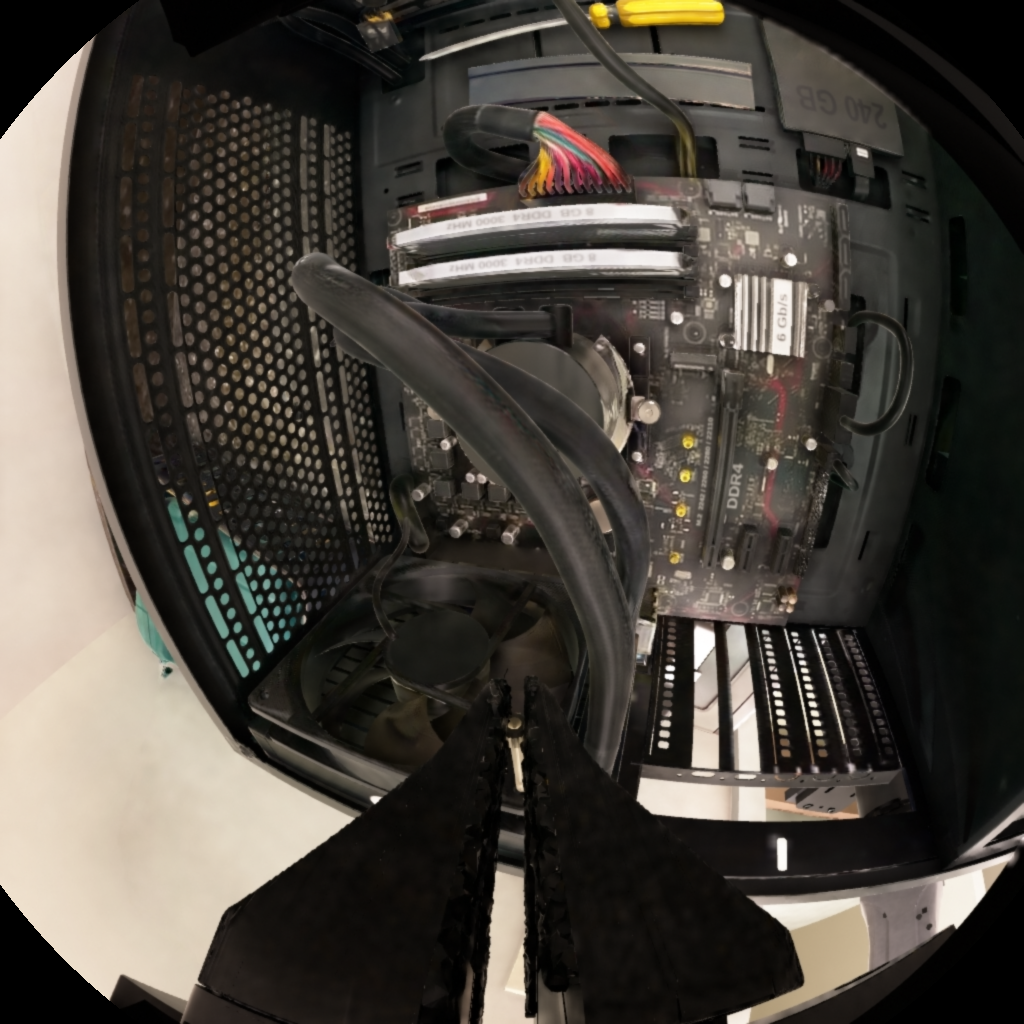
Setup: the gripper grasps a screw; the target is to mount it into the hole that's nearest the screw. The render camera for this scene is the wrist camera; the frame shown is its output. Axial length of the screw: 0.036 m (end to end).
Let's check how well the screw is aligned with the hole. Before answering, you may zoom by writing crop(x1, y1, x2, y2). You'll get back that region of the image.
crop(470, 710, 570, 810)
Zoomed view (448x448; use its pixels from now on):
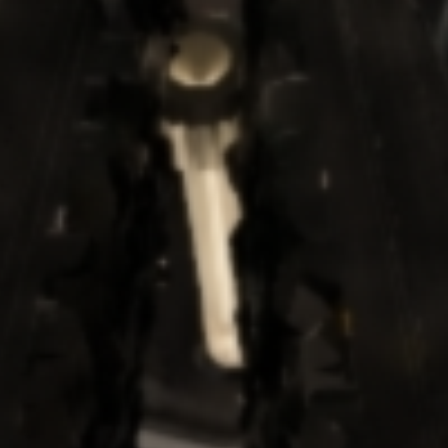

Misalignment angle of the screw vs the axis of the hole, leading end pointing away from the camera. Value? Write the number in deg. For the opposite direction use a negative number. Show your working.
If it were straight, the screw would be seen about 29° from end-on
It's seen about 26° from end-on
Its back end leans 29 - 26 = 3° towards the camera, so its leading end points away from the camera
Answer: 3

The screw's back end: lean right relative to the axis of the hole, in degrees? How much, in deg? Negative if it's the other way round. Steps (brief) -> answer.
Leading end at [234, 346]
30 mm back along its center line: [205, 118]
If it were straight, that would be at [215, 93]
The difference has a component of 12.2 px left
At about 18.49 px/mm, that's 12.2 / 18.49 = 0.7 mm
Its back end leans asin(0.7 / 30) = 1° that way, so its leading end points right
Answer: -1

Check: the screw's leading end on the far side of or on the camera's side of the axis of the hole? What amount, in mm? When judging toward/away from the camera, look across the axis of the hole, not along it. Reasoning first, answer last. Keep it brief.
Leading end at [234, 346], hole at [228, 355]
Gap along the axis ≈ 2.0 mm
Pushed straight in, it lands at [235, 360]
Its miss has a component of 6.2 px towards the camera
Scale that way ≈ 12.46 px/mm
Offset = 6.2 / 12.46 = 0.5 mm
Answer: Camera's side, 0.5 mm

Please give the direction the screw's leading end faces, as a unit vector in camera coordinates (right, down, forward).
[0.07, 0.88, 0.48]

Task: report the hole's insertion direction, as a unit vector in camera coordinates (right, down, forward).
[0.05, 0.90, 0.43]
